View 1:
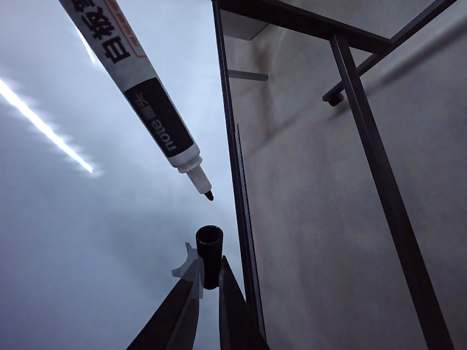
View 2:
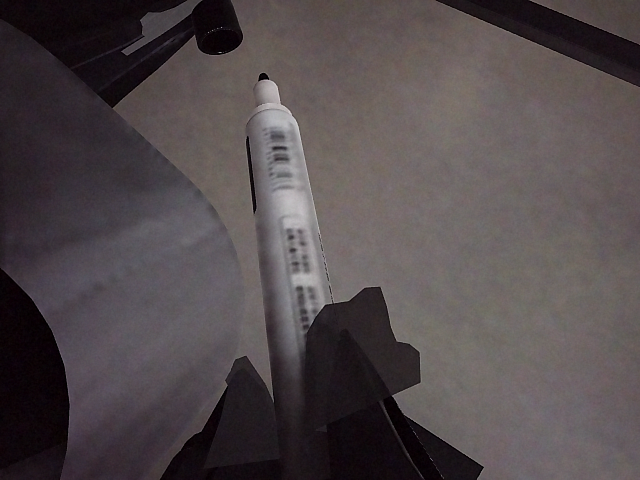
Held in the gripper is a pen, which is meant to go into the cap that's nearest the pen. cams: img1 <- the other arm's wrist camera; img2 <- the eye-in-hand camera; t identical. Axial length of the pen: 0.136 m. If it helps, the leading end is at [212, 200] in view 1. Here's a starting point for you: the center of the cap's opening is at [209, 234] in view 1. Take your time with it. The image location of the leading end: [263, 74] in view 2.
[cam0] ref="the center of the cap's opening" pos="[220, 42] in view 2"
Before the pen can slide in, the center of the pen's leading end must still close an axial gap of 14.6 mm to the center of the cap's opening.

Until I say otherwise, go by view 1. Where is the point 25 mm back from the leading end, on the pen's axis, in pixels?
[188, 161]
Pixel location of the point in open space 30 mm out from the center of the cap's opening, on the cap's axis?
[209, 182]
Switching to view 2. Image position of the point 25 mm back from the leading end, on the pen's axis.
[271, 126]
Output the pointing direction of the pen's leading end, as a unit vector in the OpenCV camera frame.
[-0.14, -0.73, 0.67]
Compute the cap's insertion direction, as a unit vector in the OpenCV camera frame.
[-0.28, -0.92, 0.26]
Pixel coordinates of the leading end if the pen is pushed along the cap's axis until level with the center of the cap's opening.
[250, 33]
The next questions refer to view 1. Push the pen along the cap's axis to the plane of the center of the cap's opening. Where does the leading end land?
[212, 222]
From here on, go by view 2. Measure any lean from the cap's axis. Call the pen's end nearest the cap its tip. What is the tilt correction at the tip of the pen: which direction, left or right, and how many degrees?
Left, 5°
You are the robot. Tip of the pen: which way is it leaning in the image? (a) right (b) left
a
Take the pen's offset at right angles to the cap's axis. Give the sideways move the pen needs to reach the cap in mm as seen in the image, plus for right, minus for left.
-9.6 mm
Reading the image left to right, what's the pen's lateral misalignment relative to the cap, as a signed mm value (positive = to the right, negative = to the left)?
+9.6 mm
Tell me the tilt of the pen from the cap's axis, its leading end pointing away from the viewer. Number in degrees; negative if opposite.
26
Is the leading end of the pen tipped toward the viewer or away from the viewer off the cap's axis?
Away
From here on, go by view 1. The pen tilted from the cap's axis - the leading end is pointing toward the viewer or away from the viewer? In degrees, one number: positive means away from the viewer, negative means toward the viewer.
1
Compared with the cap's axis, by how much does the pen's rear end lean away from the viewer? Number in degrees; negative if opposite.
-1
